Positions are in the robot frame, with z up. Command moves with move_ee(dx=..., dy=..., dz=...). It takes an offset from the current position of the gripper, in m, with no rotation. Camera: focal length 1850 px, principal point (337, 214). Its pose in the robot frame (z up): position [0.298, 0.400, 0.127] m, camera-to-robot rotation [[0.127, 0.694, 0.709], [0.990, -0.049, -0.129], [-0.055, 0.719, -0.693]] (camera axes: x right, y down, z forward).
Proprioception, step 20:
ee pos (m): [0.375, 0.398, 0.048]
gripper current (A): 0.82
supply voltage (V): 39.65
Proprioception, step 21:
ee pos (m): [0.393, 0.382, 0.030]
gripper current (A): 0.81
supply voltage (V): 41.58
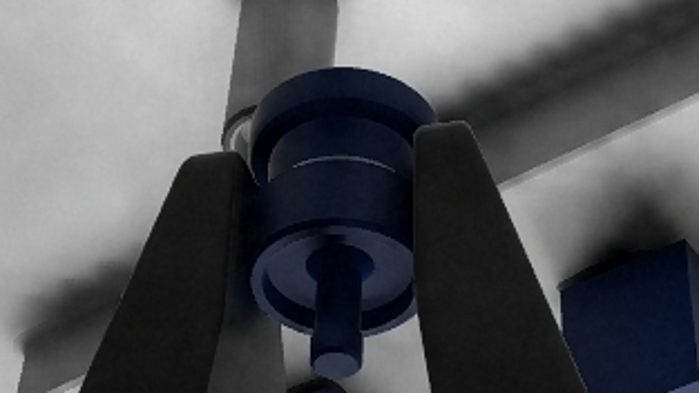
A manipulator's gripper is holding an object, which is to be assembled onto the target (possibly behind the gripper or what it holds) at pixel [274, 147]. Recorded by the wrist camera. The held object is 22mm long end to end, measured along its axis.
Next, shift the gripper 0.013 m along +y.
move_ee(dx=0.000, dy=0.013, dz=0.000)
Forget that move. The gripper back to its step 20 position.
move_ee(dx=-0.018, dy=0.016, dz=0.018)
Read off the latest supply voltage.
41.58 V
